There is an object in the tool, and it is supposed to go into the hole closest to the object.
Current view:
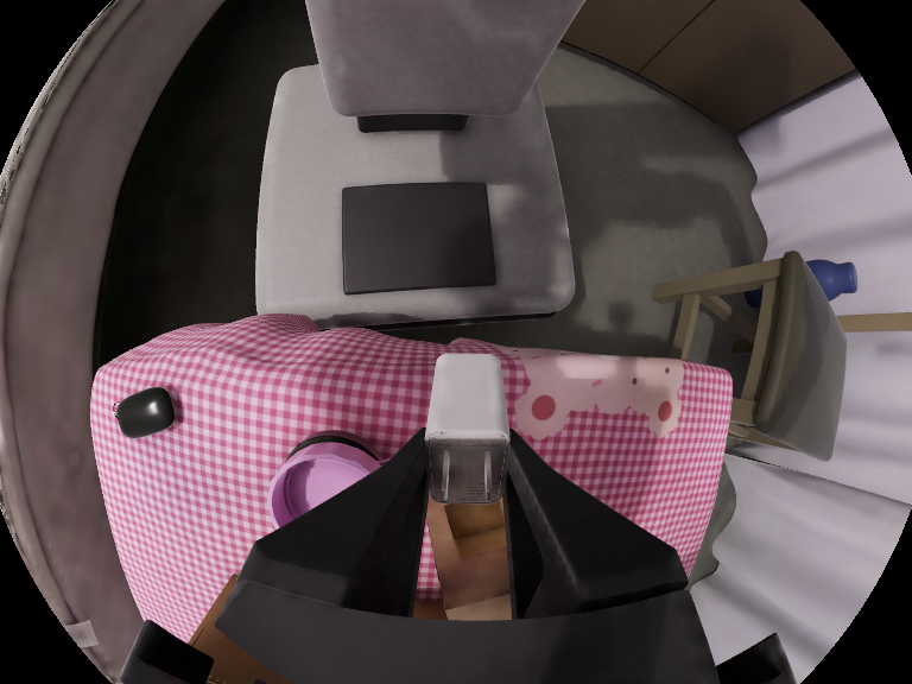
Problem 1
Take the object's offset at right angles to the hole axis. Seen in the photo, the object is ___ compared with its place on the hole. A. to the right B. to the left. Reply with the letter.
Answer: B
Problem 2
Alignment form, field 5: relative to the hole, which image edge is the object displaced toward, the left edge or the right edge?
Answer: Left edge
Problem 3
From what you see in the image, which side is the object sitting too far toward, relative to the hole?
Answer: The left
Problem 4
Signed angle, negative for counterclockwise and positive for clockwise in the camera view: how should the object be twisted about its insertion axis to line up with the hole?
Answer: -15°
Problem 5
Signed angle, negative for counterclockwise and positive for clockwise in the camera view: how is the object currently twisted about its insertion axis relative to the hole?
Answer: 15°
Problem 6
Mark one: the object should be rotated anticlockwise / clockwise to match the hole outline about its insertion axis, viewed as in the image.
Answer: anticlockwise
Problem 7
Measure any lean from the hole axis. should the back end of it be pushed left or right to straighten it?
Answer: left
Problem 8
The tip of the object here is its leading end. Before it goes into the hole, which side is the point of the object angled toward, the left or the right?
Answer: It's angled toward the left.
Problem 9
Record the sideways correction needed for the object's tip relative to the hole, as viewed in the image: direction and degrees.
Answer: Right, 8°
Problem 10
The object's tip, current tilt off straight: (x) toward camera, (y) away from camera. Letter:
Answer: y
